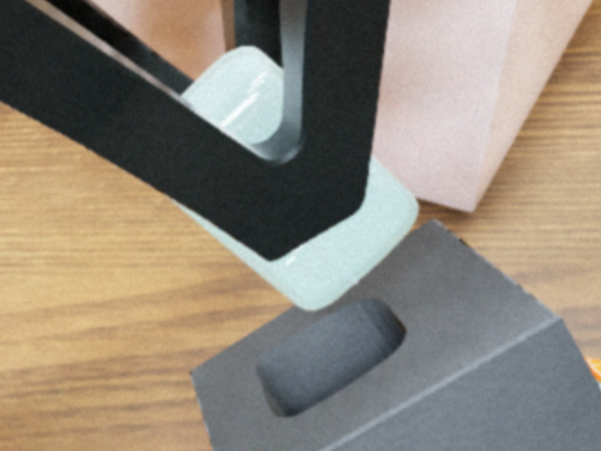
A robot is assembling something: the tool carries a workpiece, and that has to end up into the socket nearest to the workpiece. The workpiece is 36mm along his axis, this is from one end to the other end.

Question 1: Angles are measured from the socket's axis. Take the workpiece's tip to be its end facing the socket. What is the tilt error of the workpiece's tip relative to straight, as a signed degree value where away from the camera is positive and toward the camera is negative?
+12°
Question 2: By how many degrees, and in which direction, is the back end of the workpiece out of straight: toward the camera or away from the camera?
12°, toward the camera
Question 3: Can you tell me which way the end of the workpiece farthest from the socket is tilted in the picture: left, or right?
Left
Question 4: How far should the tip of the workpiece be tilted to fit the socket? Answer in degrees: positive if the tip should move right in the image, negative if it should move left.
-11°
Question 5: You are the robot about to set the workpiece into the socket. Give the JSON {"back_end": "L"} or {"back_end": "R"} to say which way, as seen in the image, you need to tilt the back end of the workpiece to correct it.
{"back_end": "R"}
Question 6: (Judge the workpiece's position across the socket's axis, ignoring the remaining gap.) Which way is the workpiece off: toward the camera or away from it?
Away from the camera, 2 mm.
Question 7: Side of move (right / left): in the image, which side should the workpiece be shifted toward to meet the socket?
Left
